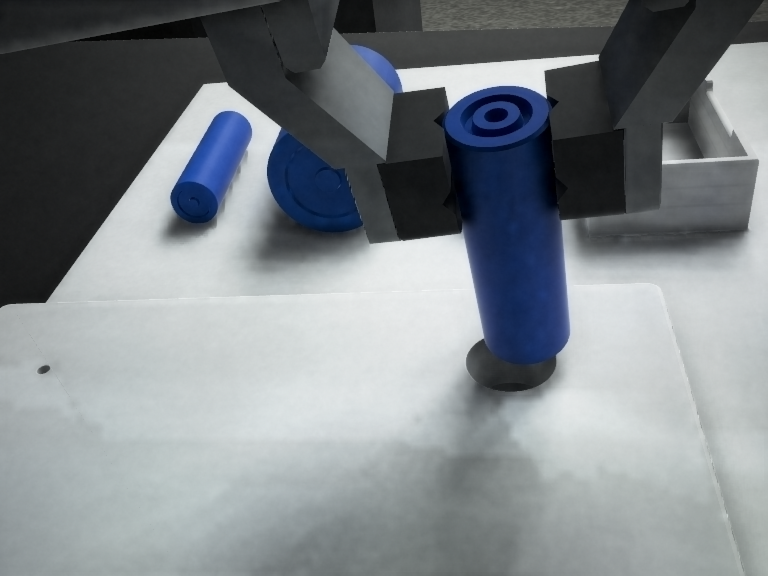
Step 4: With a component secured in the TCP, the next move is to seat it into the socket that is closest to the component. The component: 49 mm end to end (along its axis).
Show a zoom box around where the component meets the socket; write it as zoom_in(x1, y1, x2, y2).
zoom_in(298, 40, 768, 510)
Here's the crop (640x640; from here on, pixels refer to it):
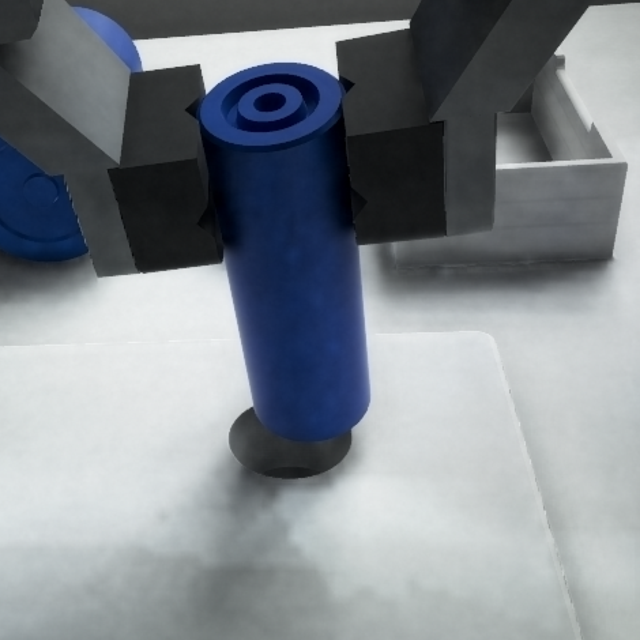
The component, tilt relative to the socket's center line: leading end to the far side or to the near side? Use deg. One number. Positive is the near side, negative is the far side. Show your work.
If it were straight, the component would be seen about 51° from end-on
It's seen about 40° from end-on
Its top leans 51 - 40 = 11° to the near side, so its leading end points to the far side
So: -11
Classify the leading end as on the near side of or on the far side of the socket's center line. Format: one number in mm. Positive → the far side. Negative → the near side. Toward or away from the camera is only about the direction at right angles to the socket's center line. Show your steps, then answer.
Leading end at (311, 398), socket at (289, 436)
Gap along the axis ≈ 4.9 mm
Pushed straight in, it lands at (312, 424)
Its miss has a component of 11.1 px to the far side
Scale that way ≈ 4.7 px/mm
Offset = 11.1 / 4.7 = 2.4 mm
So: +2.4
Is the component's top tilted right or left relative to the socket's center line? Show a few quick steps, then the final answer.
Leading end at (311, 398)
30 mm back along its center line: (288, 236)
If it were straight, that would be at (308, 209)
The difference has a component of 20.6 px left
At about 8.38 px/mm, that's 20.6 / 8.38 = 2.5 mm
Its top leans asin(2.5 / 30) = 5° that way, so its leading end points right
So: left
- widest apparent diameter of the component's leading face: 118 px
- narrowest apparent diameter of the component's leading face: 88 px
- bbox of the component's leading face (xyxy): [253, 355, 370, 444]
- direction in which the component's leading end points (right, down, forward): [0.22, 0.68, 0.70]
